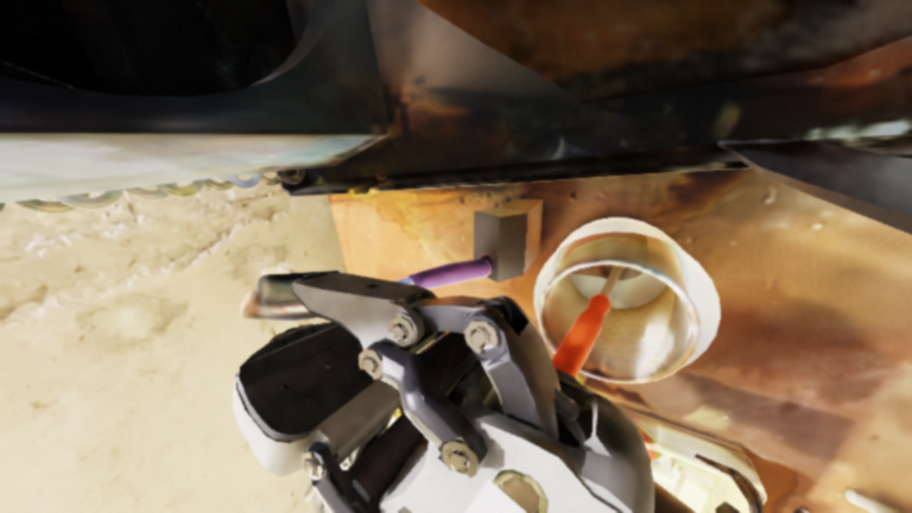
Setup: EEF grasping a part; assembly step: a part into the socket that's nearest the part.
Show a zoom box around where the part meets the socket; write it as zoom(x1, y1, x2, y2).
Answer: zoom(410, 210, 530, 330)
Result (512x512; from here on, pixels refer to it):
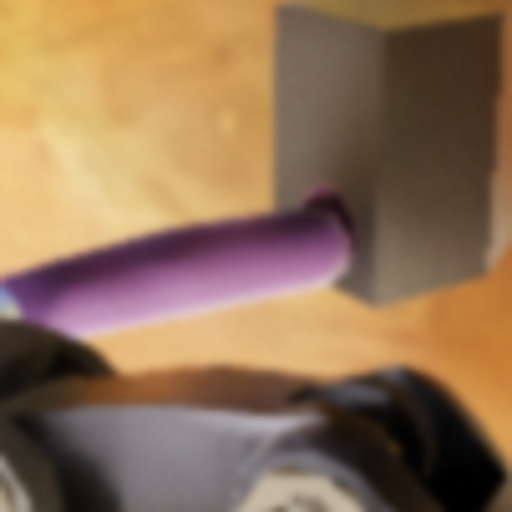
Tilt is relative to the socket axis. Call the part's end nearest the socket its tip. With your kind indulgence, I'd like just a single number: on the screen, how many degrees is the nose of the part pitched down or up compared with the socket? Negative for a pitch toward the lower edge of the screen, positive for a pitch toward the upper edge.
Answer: -2.5°
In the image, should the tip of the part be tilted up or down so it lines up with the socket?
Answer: up
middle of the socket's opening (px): (328, 226)
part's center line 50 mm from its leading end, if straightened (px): (40, 316)
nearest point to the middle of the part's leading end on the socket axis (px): (314, 229)
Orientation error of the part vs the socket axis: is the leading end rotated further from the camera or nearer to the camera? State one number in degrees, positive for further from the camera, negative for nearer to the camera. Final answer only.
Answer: 16.6
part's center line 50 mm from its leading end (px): (92, 287)
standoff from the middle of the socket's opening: 2.9 mm
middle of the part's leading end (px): (318, 246)
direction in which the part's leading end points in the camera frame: [0.67, -0.08, 0.73]
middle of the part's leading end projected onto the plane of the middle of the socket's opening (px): (332, 243)
